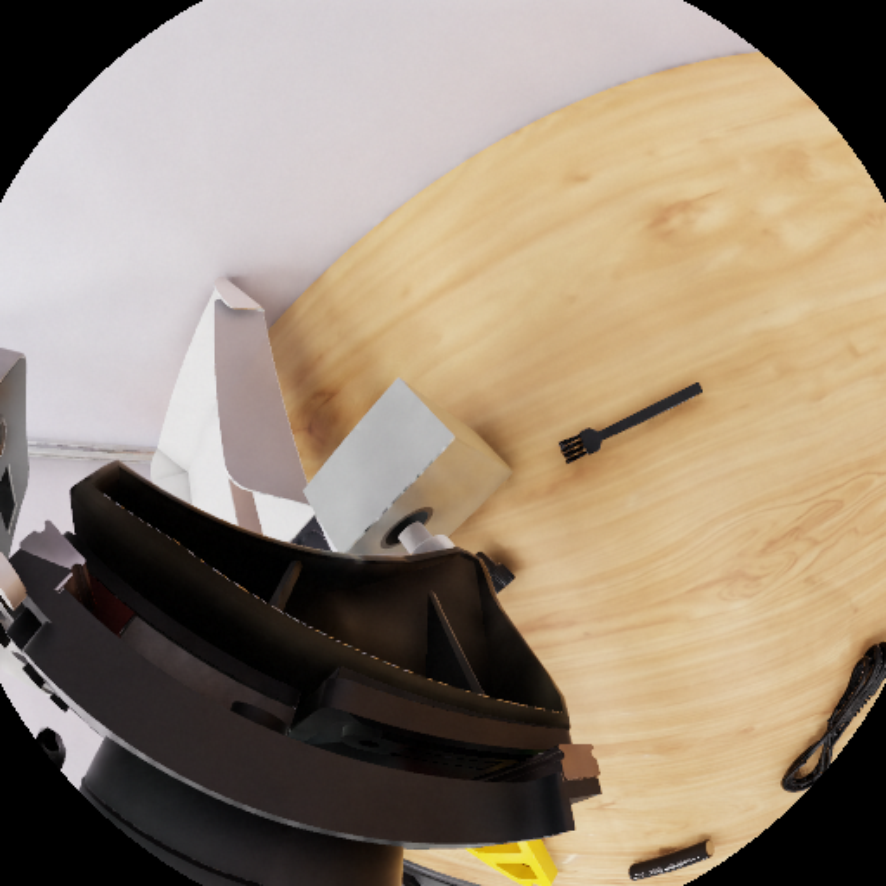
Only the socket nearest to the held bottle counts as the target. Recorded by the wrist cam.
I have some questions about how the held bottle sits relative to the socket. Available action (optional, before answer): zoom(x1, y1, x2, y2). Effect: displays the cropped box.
zoom(310, 460, 490, 640)
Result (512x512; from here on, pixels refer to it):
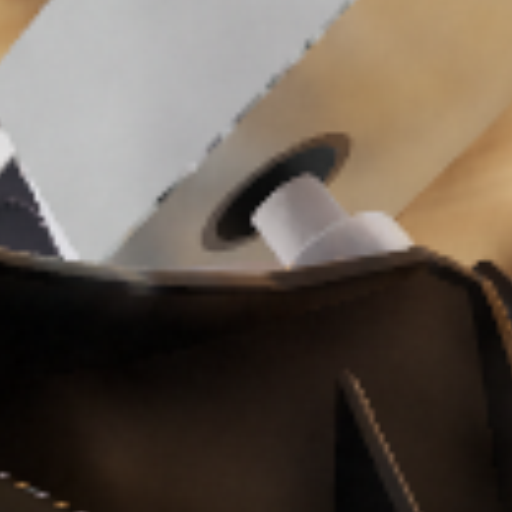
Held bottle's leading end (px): (285, 201)
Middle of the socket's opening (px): (277, 194)
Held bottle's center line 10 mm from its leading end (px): (325, 251)
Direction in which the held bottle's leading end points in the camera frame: [-0.61, -0.62, 0.49]
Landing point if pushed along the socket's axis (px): (275, 188)

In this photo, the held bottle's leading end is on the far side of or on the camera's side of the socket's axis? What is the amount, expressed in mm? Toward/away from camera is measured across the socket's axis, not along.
Hard to tell from this view: somewhere between 9.0 mm to the camera's side and 1.0 mm to the far side. I'd look again from closer, or from another side.

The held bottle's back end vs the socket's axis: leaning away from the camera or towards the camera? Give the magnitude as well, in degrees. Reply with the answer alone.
Towards, 3.1°

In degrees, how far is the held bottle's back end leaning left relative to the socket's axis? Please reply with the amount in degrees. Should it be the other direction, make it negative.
-1.3
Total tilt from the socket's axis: 3.4°
